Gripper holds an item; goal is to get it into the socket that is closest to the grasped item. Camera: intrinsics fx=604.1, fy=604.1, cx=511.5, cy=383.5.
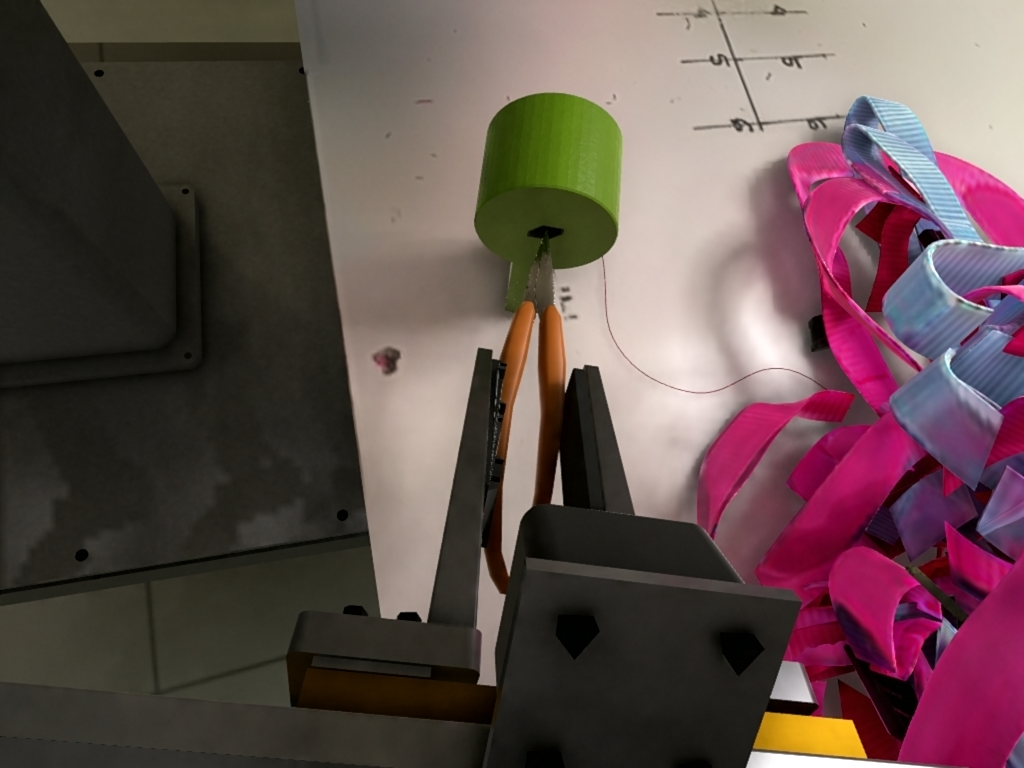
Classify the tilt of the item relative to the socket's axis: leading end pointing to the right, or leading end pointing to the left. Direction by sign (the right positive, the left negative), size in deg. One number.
0

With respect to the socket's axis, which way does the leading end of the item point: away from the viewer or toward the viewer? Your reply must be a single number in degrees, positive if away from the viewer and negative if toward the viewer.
-1

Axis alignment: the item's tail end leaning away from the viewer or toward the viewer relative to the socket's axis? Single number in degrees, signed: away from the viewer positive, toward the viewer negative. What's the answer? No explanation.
+1

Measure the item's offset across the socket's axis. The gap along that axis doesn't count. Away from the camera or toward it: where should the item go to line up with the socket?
Away from it

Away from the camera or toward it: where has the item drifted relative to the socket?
Toward it
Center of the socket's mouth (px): (545, 232)
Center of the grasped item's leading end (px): (546, 229)
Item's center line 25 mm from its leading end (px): (538, 303)
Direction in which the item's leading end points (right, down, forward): [0.11, -0.94, 0.32]
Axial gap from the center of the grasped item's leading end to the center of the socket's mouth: 1.0 mm
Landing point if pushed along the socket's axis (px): (546, 226)
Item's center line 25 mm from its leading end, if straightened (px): (539, 302)
